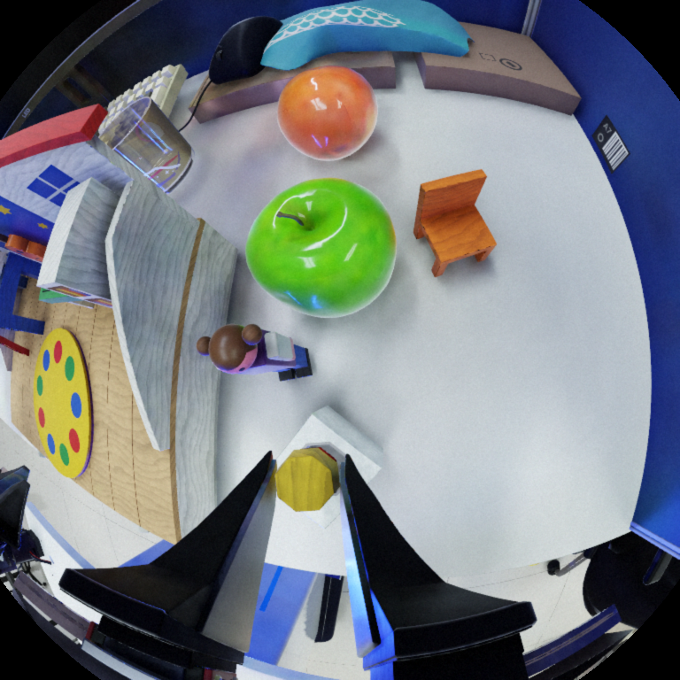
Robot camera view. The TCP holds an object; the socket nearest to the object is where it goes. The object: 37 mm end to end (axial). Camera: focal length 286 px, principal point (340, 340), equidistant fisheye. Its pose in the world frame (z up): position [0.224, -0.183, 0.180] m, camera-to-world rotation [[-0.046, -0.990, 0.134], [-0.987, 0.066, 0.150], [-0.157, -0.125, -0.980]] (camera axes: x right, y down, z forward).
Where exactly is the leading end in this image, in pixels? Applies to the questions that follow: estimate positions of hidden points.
(313, 471)
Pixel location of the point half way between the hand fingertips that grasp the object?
(309, 460)
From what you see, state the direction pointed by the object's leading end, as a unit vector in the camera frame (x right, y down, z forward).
[-0.01, 0.33, 0.94]
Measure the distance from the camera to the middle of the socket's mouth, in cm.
15.2 cm
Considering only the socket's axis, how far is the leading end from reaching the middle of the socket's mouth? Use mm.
21 mm
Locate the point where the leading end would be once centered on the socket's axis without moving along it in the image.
(311, 483)
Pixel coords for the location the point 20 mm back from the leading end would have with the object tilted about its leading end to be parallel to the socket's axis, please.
(300, 487)
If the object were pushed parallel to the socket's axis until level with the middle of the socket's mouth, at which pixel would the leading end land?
(323, 458)
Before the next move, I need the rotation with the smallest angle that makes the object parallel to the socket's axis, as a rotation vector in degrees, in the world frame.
[-10, -12, 0]
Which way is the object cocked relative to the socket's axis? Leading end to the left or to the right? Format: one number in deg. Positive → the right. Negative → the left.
-9
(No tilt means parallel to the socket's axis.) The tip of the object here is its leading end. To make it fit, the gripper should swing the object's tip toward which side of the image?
Right
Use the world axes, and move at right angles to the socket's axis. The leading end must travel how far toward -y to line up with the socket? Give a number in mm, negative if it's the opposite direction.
-1
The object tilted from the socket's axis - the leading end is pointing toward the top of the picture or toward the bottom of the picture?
Down
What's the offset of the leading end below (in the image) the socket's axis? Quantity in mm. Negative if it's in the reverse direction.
-6
